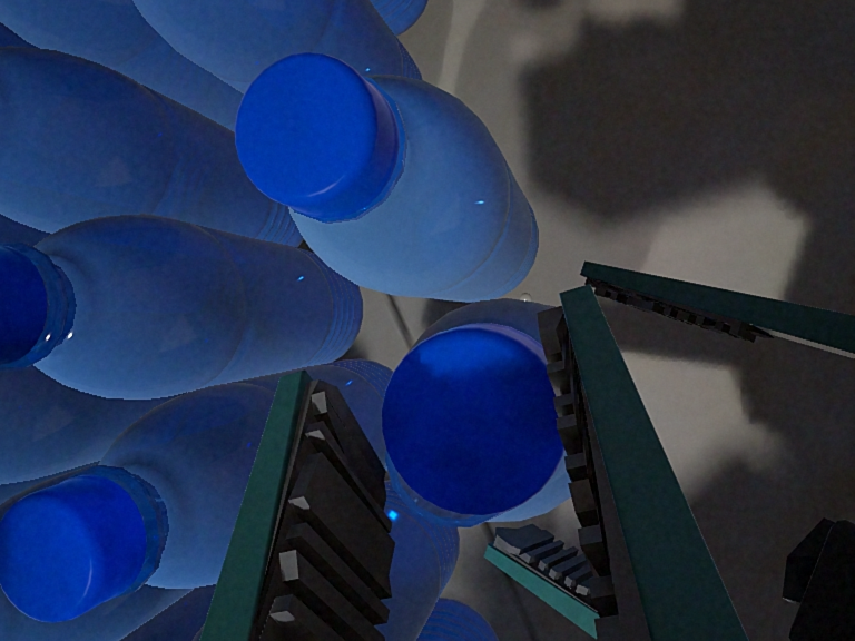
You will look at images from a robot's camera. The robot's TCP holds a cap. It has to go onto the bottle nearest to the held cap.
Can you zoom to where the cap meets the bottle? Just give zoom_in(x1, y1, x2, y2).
zoom_in(280, 181, 740, 641)
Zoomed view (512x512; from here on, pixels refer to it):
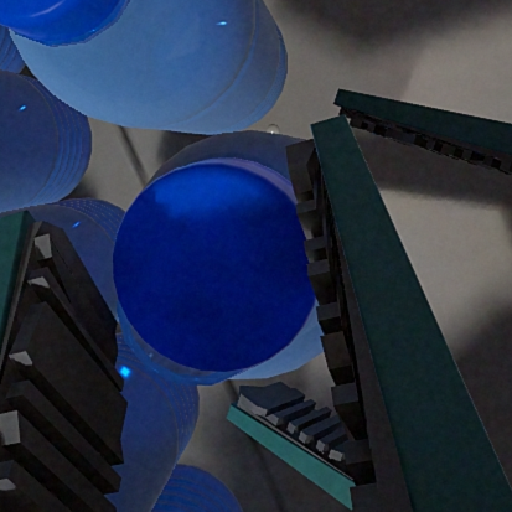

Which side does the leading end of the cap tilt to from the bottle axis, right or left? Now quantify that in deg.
0°

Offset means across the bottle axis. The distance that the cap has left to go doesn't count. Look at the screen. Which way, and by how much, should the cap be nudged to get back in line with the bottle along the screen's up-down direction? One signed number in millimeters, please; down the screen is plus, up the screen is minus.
+8.9 mm
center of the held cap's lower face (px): (226, 254)
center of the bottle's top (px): (190, 308)
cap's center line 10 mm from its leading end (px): (214, 265)
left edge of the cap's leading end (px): (133, 250)
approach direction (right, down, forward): [0.25, -0.01, 0.97]
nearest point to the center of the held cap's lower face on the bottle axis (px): (187, 311)
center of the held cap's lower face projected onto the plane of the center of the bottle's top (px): (228, 252)
